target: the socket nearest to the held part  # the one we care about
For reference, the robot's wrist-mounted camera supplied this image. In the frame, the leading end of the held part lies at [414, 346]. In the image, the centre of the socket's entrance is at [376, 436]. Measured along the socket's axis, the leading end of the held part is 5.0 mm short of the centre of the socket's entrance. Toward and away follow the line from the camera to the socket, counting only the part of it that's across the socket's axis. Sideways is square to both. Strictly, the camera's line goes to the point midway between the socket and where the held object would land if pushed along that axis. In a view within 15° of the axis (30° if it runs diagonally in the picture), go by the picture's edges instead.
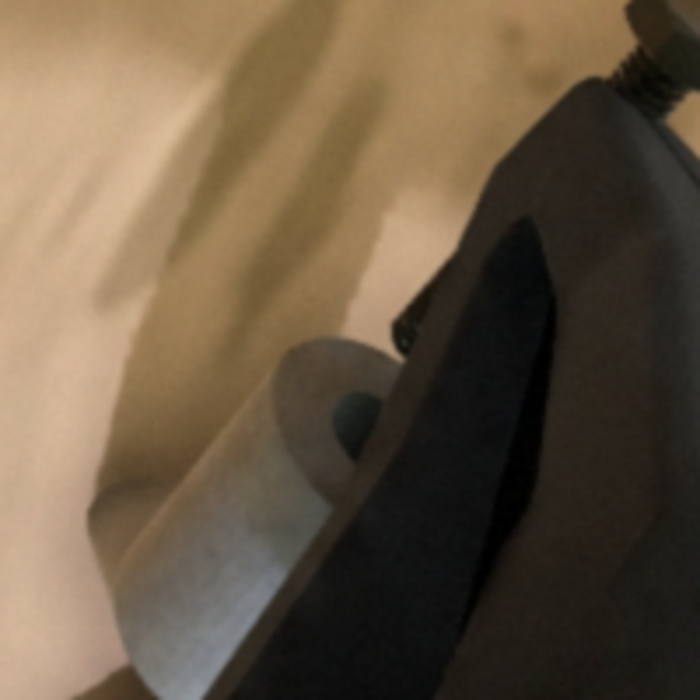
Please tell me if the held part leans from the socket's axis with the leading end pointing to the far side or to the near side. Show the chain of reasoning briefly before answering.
Leading end at [414, 346]
30 mm back along its center line: [622, 114]
If it were straight, that would be at [611, 116]
The difference has a component of 8.6 px to the far side
At about 5.26 px/mm, that's 8.6 / 5.26 = 1.6 mm
Its back end leans asin(1.6 / 30) = 3° that way, so its leading end points to the near side
Answer: near side
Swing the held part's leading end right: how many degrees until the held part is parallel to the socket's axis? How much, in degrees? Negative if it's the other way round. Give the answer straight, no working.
+1
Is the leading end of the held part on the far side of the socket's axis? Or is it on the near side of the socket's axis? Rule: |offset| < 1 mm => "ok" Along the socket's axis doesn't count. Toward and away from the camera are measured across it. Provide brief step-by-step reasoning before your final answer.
Leading end at [414, 346], socket at [376, 436]
Gap along the axis ≈ 5.0 mm
Pushed straight in, it lands at [384, 381]
Its miss has a component of 45.0 px to the far side
Scale that way ≈ 7.17 px/mm
Offset = 45.0 / 7.17 = 6.3 mm
Answer: far side
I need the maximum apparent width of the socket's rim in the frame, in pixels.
109
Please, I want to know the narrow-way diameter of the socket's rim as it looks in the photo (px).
68
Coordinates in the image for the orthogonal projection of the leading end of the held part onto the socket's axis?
[407, 400]
